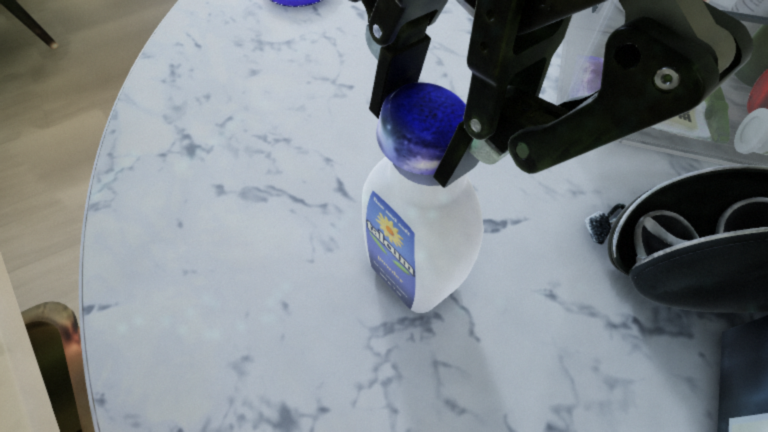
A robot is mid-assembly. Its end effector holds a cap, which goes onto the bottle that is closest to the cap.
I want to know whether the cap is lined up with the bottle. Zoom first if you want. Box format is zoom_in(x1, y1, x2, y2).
zoom_in(340, 50, 550, 260)
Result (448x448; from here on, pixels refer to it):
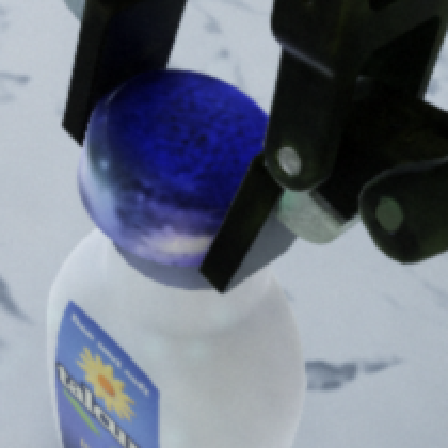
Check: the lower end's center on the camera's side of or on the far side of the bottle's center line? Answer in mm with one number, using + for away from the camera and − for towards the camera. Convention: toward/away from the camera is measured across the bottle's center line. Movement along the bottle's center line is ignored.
4.0
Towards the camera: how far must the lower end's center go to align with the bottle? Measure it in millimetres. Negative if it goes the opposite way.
4.0
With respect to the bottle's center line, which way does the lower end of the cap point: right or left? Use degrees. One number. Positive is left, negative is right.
9
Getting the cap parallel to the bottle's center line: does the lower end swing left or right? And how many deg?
right, 9°
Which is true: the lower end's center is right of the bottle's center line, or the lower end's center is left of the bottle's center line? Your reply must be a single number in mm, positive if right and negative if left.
-5.4
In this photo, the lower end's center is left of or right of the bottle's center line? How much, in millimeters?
left, 5.4 mm
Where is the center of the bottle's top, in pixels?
(193, 218)
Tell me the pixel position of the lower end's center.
(171, 188)
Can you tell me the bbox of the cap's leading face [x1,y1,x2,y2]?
[76, 116, 263, 267]
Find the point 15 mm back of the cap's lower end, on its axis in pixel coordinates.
(189, 140)
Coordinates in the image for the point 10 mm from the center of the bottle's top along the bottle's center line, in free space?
(198, 187)
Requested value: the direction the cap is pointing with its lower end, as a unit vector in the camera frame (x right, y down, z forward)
[-0.16, 0.47, 0.86]
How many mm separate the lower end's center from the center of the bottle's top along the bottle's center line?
4.0 mm
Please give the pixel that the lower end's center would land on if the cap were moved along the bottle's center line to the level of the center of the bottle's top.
(170, 200)
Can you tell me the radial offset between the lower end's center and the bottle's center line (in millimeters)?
6.7 mm
